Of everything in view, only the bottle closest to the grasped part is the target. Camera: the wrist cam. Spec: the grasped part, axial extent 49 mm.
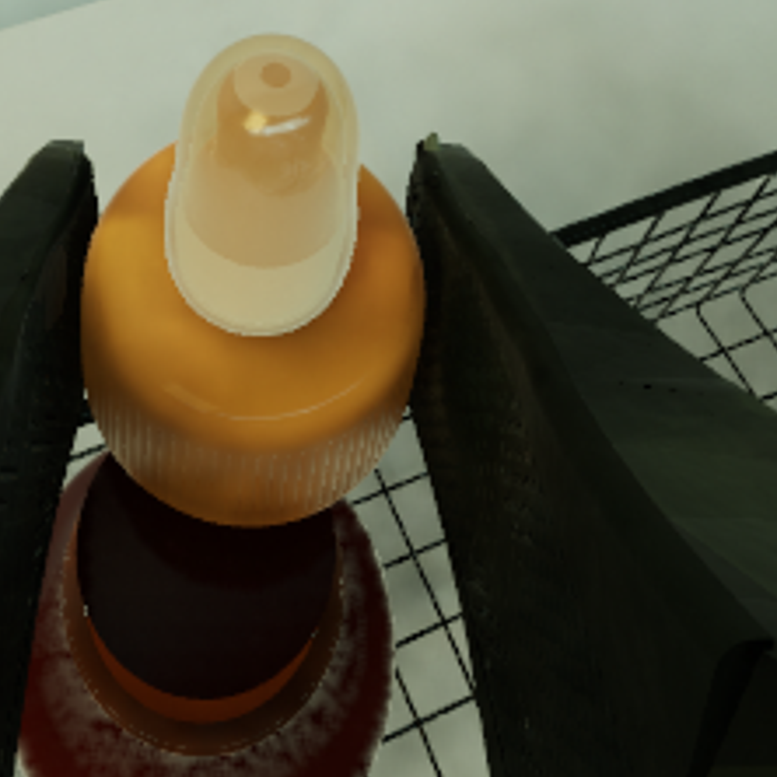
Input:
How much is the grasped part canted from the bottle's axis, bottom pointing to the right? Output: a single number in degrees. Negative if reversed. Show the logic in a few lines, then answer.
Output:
Bottom at (246, 345)
30 mm back along its center line: (257, 193)
If it were straight, that would be at (258, 200)
The difference has a component of 1.6 px to the left
At about 12.5 px/mm, that's 1.6 / 12.5 = 0.1 mm
Its rear end leans asin(0.1 / 30) = 0° that way
So: 0

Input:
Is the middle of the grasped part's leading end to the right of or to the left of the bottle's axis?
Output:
right

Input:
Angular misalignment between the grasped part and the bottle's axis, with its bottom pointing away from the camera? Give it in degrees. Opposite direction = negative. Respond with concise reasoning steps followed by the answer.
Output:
If it were straight, the grasped part would be seen about 21° from end-on
It's seen about 22° from end-on
Its rear end leans 22 - 21 = 1° further from the camera, so its bottom points nearer to the camera
So: -1

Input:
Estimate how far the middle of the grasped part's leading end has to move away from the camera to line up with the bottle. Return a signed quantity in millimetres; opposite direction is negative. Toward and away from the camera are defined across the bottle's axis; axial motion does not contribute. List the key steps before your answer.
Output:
Bottom at (246, 345), bottle at (206, 538)
Gap along the axis ≈ 6.6 mm
Pushed straight on, it lands at (244, 370)
Its miss has a component of 170.1 px further from the camera
Scale that way ≈ 10.82 px/mm
Offset = 170.1 / 10.82 = 15.7 mm
So: -15.7

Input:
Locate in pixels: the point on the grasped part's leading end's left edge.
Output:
(84, 334)
